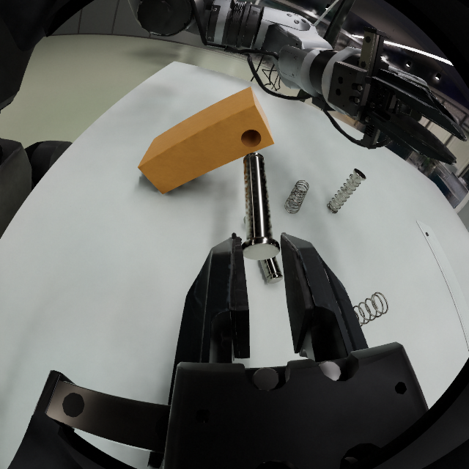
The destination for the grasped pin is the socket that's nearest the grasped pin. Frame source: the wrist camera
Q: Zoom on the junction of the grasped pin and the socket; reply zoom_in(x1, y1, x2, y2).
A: zoom_in(190, 100, 320, 230)
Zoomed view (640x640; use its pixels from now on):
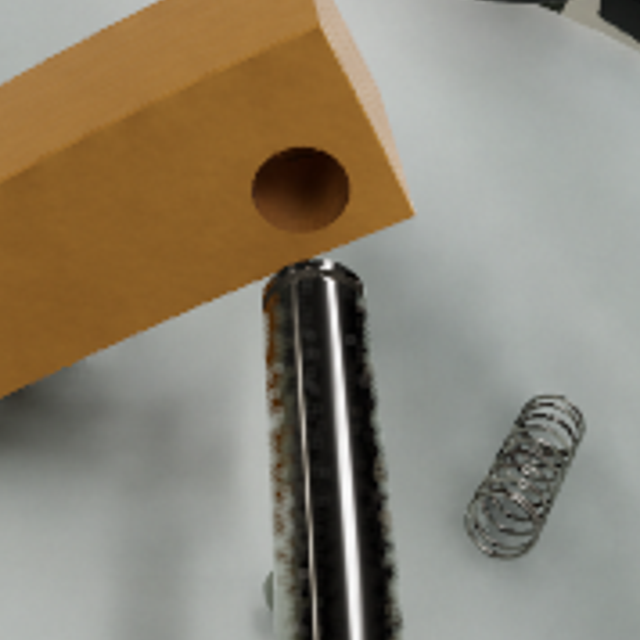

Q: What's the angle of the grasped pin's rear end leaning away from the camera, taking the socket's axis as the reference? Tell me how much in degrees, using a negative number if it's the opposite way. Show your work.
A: If it were straight, the grasped pin would be seen about 32° from end-on
It's seen about 42° from end-on
Its rear end leans 42 - 32 = 10° farther from the camera, so its leading end points closer to the camera
Answer: +10

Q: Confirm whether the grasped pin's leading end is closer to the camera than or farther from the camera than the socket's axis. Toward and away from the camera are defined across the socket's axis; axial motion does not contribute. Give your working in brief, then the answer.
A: Leading end at [313, 294], socket at [301, 190]
Gap along the axis ≈ 31.9 mm
Pushed straight in, it lands at [299, 176]
Its miss has a component of 14.3 px closer to the camera
Scale that way ≈ 6.27 px/mm
Offset = 14.3 / 6.27 = 2.3 mm
Answer: Closer
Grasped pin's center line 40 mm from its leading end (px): [336, 578]
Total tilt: 10°
